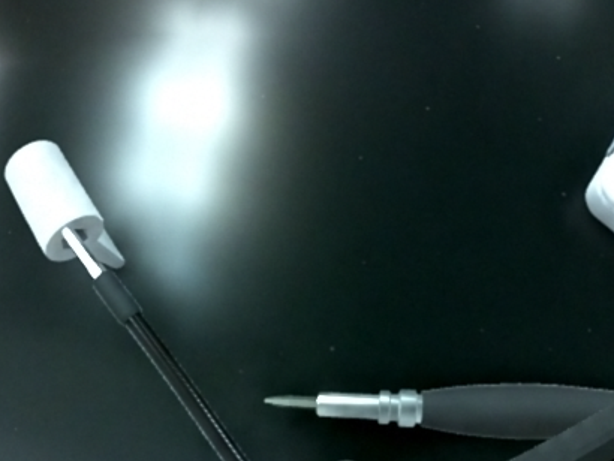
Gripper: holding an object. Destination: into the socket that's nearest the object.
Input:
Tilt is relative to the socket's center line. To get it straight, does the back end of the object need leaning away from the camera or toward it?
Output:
Away from the camera
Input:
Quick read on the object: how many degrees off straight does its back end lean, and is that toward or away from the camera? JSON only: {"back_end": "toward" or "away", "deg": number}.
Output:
{"back_end": "toward", "deg": 2}
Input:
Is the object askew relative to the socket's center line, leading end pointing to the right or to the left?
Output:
Left
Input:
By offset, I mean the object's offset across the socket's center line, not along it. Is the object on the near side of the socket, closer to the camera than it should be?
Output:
Yes
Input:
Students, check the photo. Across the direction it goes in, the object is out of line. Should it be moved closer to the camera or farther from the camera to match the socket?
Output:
Farther
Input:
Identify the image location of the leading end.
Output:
(66, 230)
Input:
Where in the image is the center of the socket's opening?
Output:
(75, 238)
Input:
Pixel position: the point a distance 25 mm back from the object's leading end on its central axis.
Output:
(110, 291)
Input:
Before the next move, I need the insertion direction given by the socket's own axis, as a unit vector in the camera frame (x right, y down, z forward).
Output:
[-0.60, -0.78, 0.18]
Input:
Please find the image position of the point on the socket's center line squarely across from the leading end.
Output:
(75, 240)
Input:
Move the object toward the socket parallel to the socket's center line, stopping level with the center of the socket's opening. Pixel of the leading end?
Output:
(65, 229)
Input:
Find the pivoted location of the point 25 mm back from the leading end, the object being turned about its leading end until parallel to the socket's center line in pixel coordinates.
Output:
(105, 296)
